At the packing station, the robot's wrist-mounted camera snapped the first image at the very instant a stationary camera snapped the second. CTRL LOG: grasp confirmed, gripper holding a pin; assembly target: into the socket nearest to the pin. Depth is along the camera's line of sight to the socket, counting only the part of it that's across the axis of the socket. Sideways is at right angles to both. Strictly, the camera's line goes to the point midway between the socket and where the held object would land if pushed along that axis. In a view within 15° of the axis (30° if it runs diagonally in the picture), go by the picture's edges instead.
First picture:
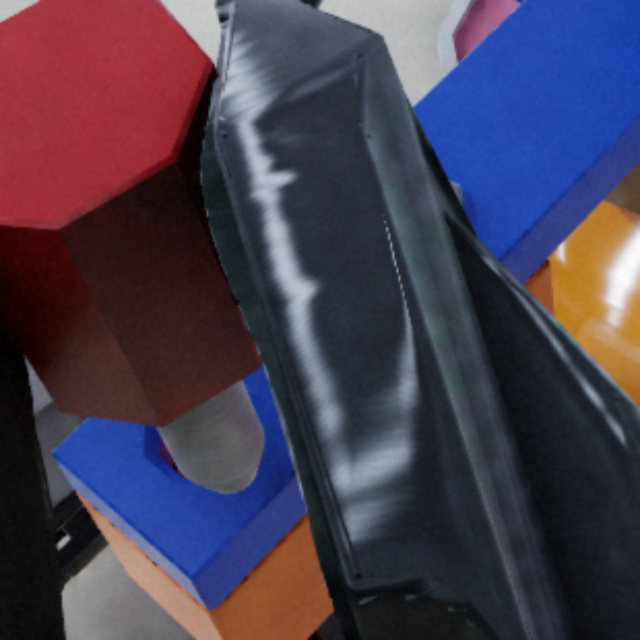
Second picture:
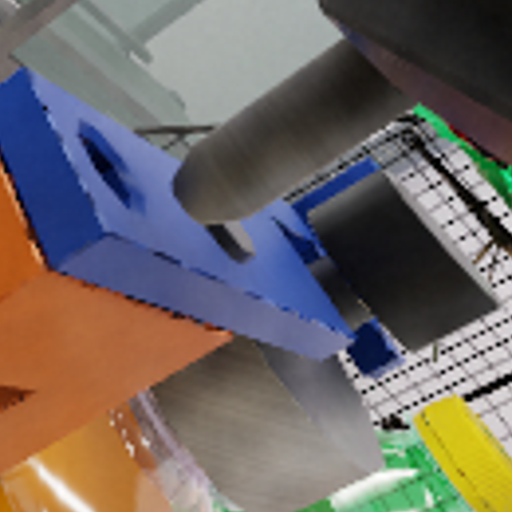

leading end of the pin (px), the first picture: (231, 470)
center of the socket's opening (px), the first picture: (203, 427)
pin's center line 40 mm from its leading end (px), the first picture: (63, 124)
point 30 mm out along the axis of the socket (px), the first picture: (99, 204)
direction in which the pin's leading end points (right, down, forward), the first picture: [0.26, 0.63, 0.73]
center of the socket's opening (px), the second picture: (111, 166)
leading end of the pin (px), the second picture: (185, 204)
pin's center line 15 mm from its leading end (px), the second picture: (323, 109)
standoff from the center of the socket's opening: 5.2 mm
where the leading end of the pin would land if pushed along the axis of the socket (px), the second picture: (139, 234)
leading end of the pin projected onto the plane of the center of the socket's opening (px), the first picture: (245, 502)

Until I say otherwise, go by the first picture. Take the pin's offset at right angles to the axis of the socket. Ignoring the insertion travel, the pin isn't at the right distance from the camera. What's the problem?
It's too close to the camera.

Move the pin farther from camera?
Yes

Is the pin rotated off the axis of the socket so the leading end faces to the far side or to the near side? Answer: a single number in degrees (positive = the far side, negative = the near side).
-1

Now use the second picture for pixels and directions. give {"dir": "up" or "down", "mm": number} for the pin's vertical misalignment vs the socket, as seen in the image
{"dir": "down", "mm": 6.0}

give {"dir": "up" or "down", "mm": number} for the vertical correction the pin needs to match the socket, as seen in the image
{"dir": "up", "mm": 6.0}
